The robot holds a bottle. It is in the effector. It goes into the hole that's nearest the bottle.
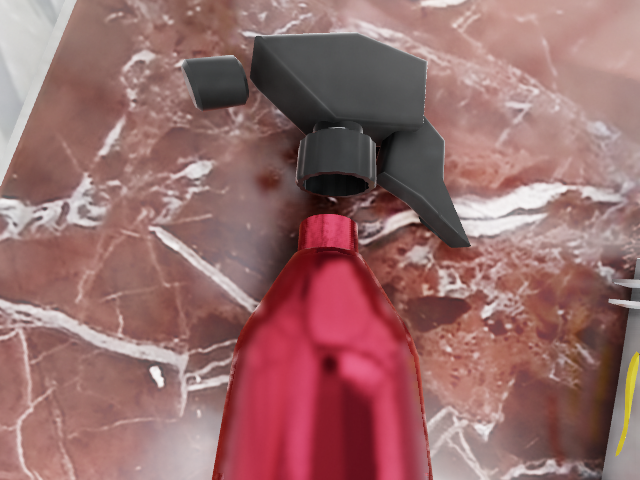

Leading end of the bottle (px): (328, 228)
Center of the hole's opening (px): (335, 186)
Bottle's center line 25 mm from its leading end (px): (326, 298)
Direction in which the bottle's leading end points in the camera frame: [0.04, -0.91, 0.41]
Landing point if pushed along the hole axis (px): (330, 191)
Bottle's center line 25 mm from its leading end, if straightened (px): (325, 299)
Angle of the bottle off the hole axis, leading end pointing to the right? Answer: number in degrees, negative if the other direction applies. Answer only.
-1
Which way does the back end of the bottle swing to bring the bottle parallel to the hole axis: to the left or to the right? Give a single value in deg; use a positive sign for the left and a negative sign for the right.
1
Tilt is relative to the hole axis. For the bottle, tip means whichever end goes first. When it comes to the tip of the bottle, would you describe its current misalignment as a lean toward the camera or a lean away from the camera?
Away
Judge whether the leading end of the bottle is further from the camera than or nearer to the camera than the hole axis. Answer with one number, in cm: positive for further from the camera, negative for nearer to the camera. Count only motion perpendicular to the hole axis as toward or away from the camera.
0.6
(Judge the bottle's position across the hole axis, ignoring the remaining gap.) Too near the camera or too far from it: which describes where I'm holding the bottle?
Too far from it.
